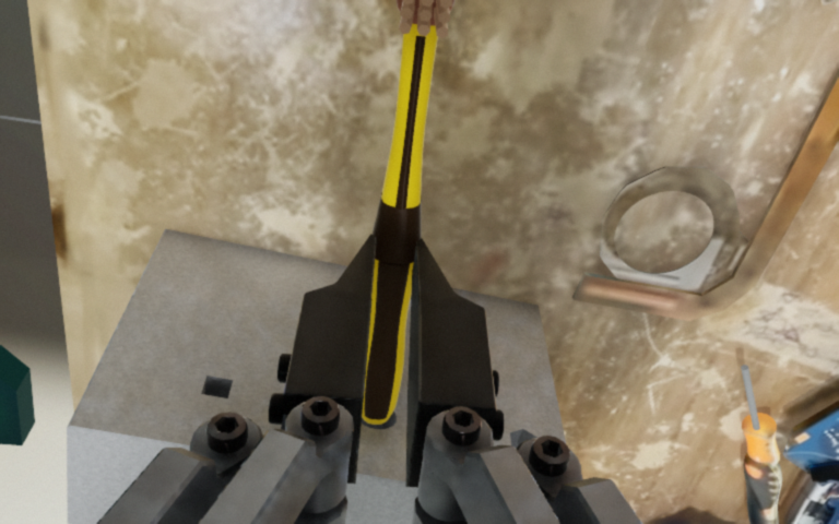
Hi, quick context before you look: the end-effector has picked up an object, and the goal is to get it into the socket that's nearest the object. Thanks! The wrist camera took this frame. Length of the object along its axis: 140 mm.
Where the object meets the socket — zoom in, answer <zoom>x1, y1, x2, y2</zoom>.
<zoom>310, 300, 480, 470</zoom>
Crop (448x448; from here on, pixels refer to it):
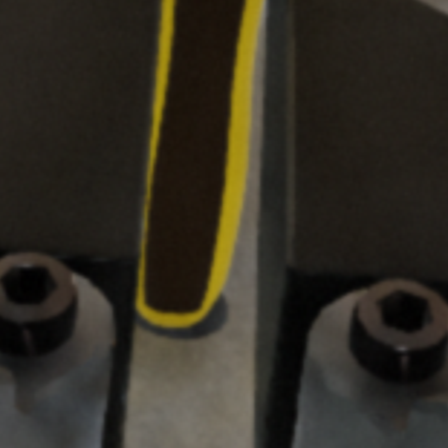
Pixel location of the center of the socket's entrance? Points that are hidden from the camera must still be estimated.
(173, 302)
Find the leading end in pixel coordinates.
(170, 317)
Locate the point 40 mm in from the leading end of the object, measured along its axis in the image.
(200, 64)
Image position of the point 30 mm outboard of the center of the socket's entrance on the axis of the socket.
(237, 98)
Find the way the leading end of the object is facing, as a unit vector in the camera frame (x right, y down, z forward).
[-0.11, 0.73, 0.68]
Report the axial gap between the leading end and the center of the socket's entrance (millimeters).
1.3 mm
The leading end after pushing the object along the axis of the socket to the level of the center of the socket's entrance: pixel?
(167, 325)
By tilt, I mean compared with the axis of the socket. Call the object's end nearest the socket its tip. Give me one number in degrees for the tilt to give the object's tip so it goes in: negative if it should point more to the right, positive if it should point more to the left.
+6°
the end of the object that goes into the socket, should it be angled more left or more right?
left
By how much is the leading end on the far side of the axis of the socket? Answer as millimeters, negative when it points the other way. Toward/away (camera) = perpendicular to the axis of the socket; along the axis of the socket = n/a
-3.5
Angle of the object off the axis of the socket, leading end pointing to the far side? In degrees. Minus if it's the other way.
9
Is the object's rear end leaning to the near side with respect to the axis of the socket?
yes
